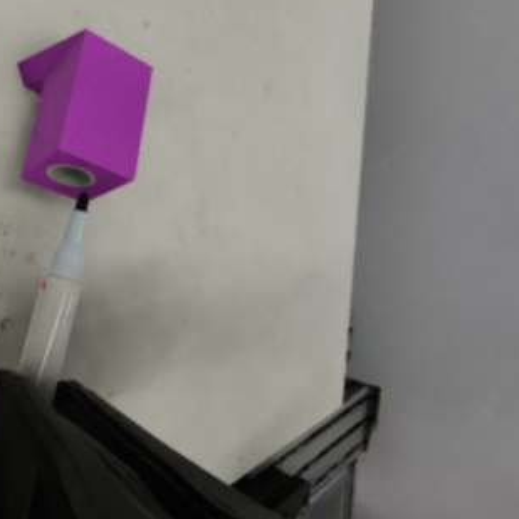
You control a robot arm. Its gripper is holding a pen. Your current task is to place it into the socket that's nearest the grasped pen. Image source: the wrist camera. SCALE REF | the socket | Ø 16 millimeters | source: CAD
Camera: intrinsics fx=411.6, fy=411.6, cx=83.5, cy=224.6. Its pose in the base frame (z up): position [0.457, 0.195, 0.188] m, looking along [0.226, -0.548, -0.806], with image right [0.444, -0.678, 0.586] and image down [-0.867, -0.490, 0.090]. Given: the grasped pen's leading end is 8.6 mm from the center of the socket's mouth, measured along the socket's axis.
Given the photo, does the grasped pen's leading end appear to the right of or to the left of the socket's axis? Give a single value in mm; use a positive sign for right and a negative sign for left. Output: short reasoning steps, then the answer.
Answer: Leading end at [85, 192], socket at [70, 176]
Gap along the axis ≈ 8.6 mm
Pushed straight in, it lands at [89, 170]
Its miss has a component of 17.1 px right
Scale that way ≈ 2.72 px/mm
Offset = 17.1 / 2.72 = 6.3 mm
Answer: +6.3
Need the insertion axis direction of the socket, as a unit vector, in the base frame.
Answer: [0.96, 0.17, -0.22]
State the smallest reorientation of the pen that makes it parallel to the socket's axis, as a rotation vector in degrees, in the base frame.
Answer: [-1, 6, -1]
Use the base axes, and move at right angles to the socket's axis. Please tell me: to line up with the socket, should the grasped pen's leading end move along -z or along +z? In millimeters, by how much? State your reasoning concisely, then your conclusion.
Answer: Move right ≈ -6.3 mm, along [0.27, -0.78, 0.56]
Move to the far side ≈ 8.7 mm, along [-0.07, -0.60, -0.80]
z: -6.3 × 0.56 + 8.7 × -0.8 = -10.5 mm
Answer: 10.5 mm -z
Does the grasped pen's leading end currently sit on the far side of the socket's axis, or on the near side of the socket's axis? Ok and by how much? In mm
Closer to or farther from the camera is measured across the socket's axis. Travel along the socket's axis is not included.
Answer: 8.7 mm to the near side
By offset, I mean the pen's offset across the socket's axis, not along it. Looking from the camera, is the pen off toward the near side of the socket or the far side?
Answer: Near side
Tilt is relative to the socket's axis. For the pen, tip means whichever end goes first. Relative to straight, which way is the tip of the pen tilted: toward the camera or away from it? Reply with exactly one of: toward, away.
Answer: toward
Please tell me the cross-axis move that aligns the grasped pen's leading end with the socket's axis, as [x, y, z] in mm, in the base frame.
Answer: [-2.3, -0.3, -10.5]
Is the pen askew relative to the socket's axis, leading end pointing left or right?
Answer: right
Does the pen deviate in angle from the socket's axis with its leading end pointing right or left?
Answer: right
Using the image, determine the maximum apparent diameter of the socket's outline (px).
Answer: 43
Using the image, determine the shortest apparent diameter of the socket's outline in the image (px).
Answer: 17
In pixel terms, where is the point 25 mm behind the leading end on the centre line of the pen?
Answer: [67, 260]
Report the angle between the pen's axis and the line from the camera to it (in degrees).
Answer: 73
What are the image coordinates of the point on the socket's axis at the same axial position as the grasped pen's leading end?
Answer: [66, 197]
